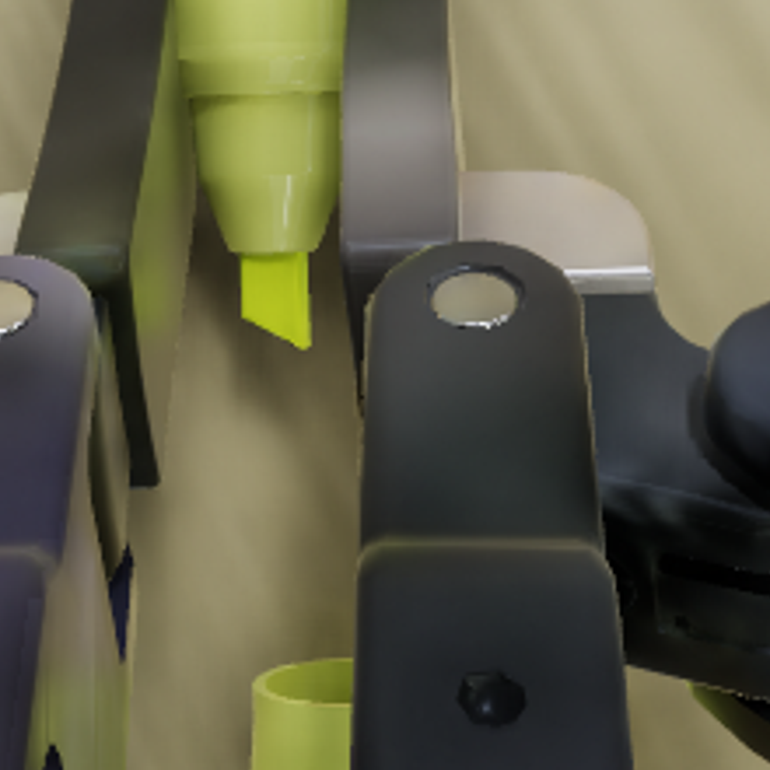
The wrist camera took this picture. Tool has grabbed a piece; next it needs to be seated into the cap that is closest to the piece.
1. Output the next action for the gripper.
Move the piece 3.3 mm to the right and 2.3 mm further from the camera. Then guide it straight in.
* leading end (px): x=288, y=347
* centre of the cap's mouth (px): x=346, y=681
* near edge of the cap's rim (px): x=348, y=703
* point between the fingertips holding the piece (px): x=267, y=58
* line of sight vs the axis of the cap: 75 deg
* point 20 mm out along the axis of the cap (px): x=334, y=427
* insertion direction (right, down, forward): [0.05, 1.00, 0.01]
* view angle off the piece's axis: 84 deg
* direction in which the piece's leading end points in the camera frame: [0.03, 1.00, 0.02]
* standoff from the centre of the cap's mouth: 26.7 mm
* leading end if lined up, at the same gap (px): x=330, y=342
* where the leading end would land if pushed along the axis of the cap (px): x=304, y=690
